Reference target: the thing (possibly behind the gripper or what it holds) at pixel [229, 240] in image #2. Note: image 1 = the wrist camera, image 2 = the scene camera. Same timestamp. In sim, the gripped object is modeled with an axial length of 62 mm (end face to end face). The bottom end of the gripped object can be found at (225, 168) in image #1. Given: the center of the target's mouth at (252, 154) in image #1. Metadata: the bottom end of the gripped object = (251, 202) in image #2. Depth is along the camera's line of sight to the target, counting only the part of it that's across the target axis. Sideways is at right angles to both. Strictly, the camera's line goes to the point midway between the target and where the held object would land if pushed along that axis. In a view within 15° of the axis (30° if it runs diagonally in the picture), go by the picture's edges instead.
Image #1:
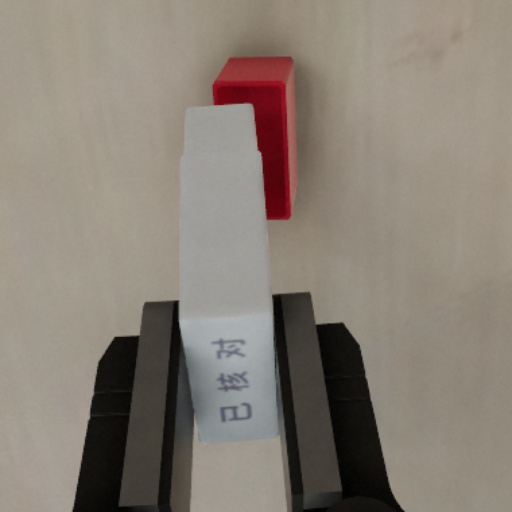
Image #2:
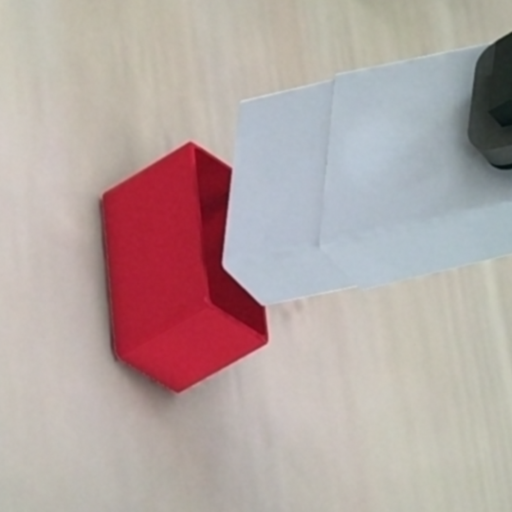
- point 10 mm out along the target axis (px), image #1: (246, 170)
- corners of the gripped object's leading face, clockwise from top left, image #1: (185, 107), (253, 102), (260, 222), (200, 226)
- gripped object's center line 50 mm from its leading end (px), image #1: (231, 330)
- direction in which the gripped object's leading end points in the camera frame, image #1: [-0.07, -0.62, 0.78]
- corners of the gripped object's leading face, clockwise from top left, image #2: (240, 99), (280, 142), (263, 307), (221, 266)
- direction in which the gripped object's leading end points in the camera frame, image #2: [-0.86, 0.17, 0.48]
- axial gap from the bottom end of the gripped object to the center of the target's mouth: 9.6 mm
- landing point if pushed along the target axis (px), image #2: (210, 227)
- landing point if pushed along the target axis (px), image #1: (231, 152)

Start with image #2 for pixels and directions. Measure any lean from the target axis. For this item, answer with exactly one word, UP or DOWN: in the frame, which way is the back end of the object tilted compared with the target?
DOWN

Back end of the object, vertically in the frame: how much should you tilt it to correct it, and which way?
16°, up

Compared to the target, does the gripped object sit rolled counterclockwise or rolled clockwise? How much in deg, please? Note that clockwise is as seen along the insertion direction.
clockwise, 1 degree

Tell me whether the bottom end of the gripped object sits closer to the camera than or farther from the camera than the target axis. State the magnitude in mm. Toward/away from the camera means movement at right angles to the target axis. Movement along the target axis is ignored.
closer, 3.6 mm

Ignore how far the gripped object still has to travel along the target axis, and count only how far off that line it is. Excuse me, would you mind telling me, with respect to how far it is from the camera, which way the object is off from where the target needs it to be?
Too near the camera

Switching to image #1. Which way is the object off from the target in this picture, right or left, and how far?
Left, 4.9 mm

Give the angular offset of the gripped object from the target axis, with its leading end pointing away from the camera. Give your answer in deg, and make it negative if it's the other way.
-7

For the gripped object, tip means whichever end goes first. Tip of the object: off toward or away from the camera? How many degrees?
Toward, 7°
